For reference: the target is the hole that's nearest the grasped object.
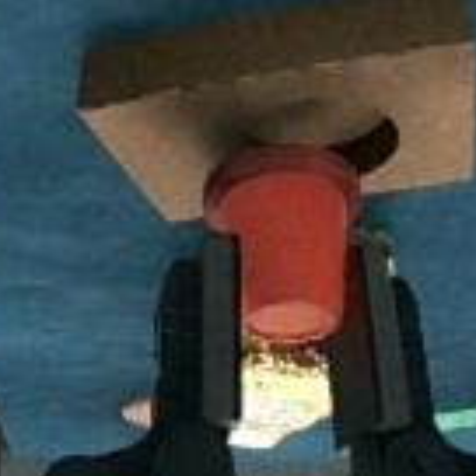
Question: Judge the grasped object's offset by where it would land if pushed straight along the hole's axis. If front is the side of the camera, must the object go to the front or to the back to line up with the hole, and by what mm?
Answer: To the front, 2.7 mm.
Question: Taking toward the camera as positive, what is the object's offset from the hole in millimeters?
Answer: -2.7 mm
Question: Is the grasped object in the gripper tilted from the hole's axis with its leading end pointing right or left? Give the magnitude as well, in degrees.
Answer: 1 degree left
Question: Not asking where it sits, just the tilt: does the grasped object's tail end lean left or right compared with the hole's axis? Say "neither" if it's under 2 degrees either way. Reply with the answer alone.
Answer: neither
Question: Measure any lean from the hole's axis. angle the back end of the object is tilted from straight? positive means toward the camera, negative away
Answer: +6°
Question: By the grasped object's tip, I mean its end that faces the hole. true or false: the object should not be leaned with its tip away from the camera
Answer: true
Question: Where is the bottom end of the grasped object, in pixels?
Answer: [281, 189]
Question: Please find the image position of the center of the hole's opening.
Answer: [316, 147]
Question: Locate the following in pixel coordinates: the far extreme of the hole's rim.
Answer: [317, 186]
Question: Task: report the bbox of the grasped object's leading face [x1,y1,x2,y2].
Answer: [202, 141, 359, 230]
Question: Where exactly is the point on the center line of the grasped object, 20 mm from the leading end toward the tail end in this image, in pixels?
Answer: [286, 274]
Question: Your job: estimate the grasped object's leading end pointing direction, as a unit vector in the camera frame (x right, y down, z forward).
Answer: [-0.06, -0.85, 0.52]
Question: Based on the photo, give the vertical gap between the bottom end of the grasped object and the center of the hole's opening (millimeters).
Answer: 8.3
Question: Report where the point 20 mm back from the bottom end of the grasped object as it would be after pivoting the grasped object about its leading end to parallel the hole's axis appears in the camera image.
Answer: [286, 278]
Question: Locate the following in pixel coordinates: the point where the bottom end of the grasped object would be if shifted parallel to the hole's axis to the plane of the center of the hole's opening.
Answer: [279, 156]
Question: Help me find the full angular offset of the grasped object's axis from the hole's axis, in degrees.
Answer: 6
